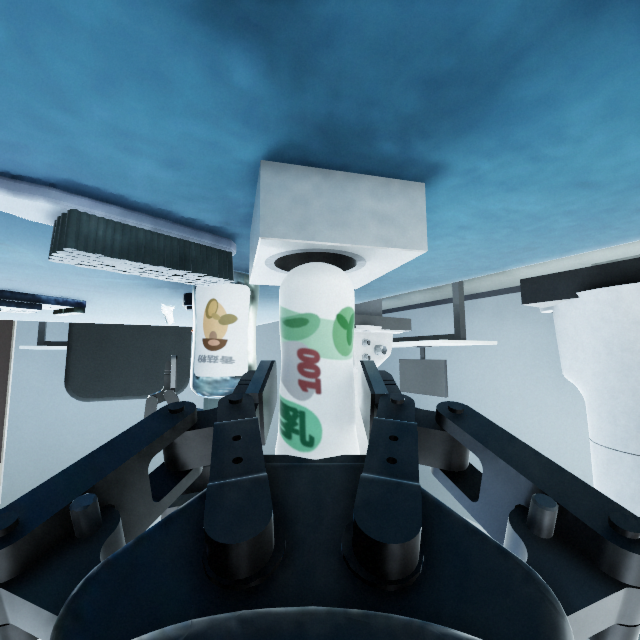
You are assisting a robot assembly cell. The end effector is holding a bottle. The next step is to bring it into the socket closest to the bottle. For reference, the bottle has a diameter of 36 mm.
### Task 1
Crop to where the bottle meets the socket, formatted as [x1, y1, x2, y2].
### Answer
[150, 190, 470, 510]
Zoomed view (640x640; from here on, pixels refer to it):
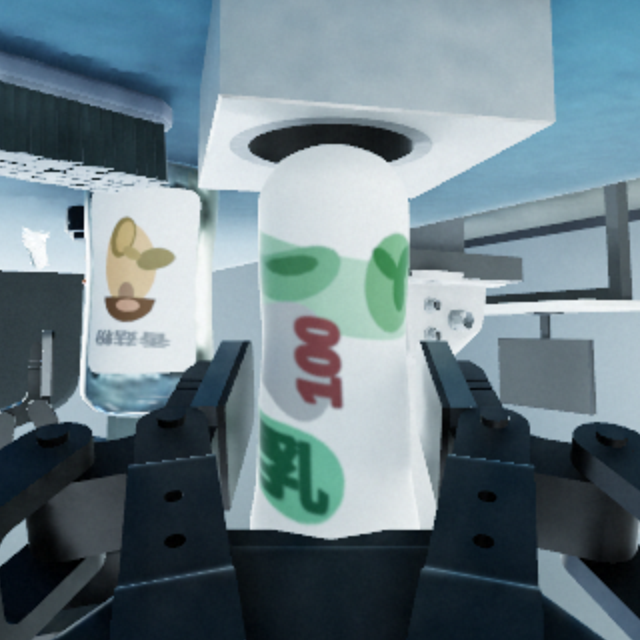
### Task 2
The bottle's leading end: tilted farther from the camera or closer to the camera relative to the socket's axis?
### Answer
Farther
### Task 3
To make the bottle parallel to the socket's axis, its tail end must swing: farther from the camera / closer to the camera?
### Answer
Farther
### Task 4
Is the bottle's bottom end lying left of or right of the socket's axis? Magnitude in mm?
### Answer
Right, 0.5 mm
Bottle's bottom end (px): [333, 159]
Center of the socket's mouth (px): [331, 149]
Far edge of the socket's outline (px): [331, 169]
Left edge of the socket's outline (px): [248, 149]
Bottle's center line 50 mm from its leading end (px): [334, 363]
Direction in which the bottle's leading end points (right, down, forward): [-0.01, -0.97, 0.25]
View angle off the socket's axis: 74°
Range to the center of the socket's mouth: 16.5 cm
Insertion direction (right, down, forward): [-0.01, -0.99, 0.10]
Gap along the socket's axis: 2.4 mm
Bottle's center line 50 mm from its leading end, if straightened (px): [334, 364]
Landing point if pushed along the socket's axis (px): [333, 149]
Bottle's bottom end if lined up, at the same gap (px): [331, 158]
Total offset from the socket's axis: 0.6 mm
